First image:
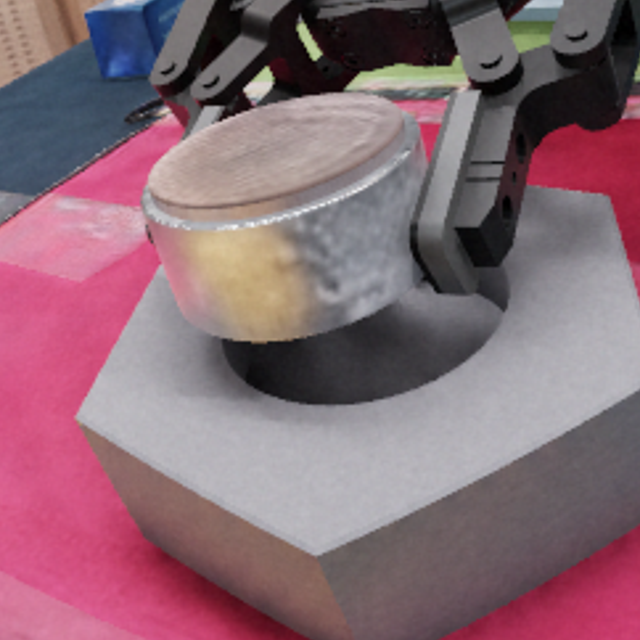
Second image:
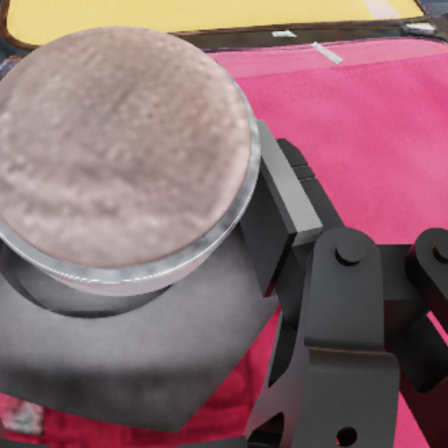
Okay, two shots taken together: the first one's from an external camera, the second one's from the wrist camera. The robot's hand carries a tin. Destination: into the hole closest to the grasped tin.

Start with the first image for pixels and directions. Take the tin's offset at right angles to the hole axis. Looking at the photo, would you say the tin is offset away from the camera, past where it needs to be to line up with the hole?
Yes

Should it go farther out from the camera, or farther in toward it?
Farther in toward the camera, 3.7 mm.

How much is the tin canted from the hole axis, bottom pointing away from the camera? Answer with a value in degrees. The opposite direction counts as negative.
-4

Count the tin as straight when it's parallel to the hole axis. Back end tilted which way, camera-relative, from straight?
Away from the camera.

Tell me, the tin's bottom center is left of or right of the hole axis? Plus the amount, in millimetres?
left, 8.6 mm
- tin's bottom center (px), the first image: x=309, y=261
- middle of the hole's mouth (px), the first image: x=363, y=304
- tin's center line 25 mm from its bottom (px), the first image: x=276, y=155
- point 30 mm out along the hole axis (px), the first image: x=331, y=183
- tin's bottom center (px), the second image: x=118, y=180
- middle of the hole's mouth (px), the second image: x=90, y=205
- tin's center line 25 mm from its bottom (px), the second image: x=112, y=130
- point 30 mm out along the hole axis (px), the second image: x=66, y=154
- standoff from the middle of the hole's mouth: 11.7 mm
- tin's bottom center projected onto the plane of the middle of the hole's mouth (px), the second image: x=122, y=197
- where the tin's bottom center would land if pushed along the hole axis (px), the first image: x=322, y=305
